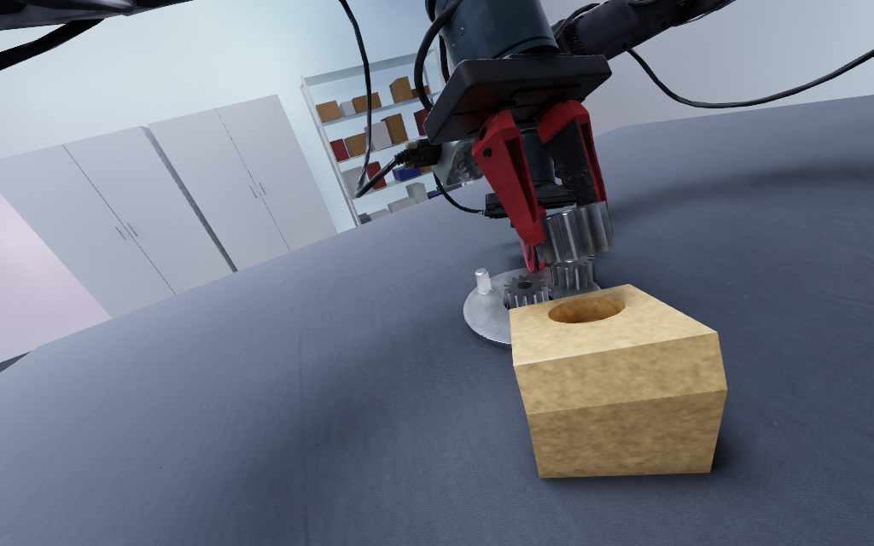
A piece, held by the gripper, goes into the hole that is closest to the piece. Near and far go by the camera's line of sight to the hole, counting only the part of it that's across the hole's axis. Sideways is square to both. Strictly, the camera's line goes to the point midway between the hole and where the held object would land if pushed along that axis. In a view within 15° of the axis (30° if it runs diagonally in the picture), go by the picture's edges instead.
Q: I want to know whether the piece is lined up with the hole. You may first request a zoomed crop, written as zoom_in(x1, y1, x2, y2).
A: zoom_in(510, 180, 680, 350)
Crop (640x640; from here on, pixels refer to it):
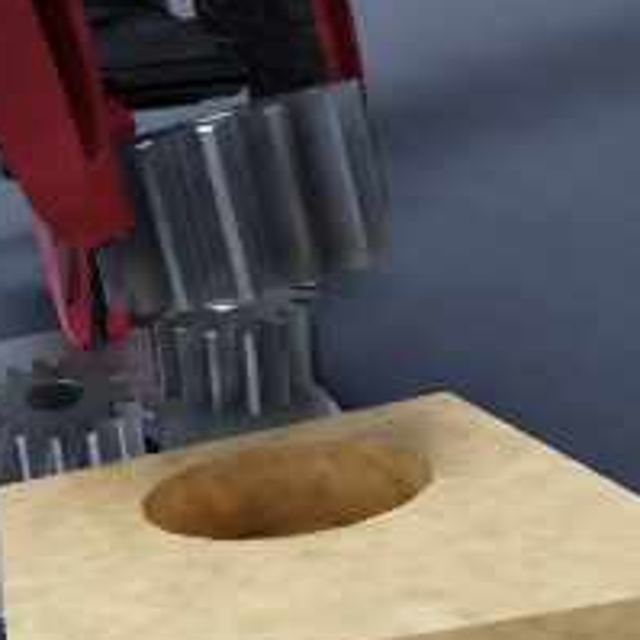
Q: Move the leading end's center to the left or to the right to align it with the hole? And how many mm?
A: left, 2.3 mm
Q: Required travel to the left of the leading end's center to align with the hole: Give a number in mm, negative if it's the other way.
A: 2.3
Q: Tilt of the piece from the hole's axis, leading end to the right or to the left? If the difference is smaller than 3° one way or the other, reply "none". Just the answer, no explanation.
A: none
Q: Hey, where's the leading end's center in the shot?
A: (246, 275)
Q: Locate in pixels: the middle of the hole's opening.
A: (279, 487)
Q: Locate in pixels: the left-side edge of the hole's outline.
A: (140, 506)
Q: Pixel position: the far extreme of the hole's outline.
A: (270, 446)
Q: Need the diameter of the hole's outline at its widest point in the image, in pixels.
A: 293 px
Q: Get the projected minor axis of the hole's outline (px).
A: 92 px
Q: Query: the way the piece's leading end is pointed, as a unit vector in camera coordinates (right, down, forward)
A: [0.29, 0.95, 0.12]
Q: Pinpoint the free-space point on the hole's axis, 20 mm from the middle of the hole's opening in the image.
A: (252, 371)
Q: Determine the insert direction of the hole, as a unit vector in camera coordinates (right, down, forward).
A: [0.28, 0.95, 0.13]
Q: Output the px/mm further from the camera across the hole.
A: 2.1
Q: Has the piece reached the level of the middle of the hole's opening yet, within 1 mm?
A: no
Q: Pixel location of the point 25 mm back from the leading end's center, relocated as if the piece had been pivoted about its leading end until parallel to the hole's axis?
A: (210, 121)
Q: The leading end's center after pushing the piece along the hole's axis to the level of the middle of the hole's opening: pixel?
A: (295, 487)
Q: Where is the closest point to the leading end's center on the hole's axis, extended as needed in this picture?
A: (230, 277)
